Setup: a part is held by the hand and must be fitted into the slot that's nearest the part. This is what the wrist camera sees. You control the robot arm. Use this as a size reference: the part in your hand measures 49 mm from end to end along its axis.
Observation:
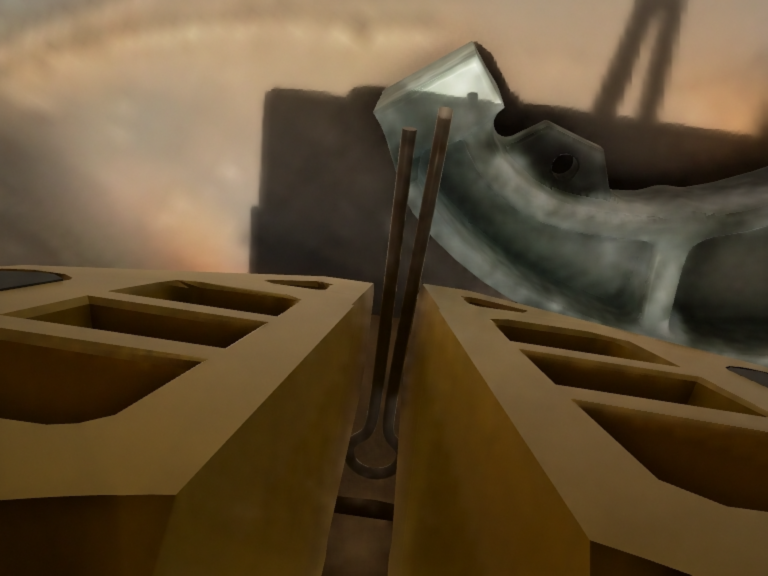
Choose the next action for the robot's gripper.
Move the part 3 mm toward the viewer. Then slide it straight in.

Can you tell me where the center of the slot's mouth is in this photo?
[364, 507]

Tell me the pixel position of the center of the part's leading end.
[371, 477]

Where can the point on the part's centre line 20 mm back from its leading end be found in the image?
[390, 351]

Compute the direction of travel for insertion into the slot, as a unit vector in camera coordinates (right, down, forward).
[-0.11, 0.88, 0.47]

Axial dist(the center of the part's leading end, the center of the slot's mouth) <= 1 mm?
No

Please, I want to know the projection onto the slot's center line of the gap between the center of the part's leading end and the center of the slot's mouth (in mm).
3

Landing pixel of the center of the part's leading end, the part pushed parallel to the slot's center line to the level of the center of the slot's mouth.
[369, 492]

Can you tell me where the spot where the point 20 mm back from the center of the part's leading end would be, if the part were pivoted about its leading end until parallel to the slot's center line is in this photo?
[388, 351]
